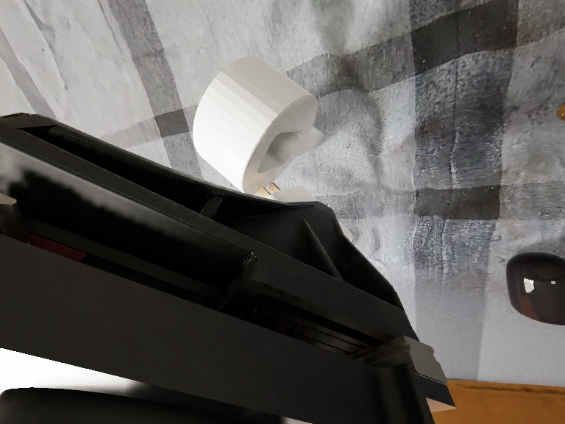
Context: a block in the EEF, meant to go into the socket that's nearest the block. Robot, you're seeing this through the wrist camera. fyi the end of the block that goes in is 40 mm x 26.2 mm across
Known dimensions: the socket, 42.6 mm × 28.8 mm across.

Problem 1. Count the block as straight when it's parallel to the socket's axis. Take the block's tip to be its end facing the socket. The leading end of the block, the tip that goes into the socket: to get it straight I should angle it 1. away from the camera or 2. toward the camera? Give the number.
2
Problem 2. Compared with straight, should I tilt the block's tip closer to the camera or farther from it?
Closer to the camera.
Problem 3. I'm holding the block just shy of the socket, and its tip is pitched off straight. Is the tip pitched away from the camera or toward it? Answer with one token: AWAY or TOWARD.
AWAY
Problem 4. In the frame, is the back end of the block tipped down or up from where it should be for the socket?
down
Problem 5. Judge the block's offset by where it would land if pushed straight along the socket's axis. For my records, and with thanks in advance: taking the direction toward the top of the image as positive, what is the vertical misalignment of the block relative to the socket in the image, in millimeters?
-24.5 mm
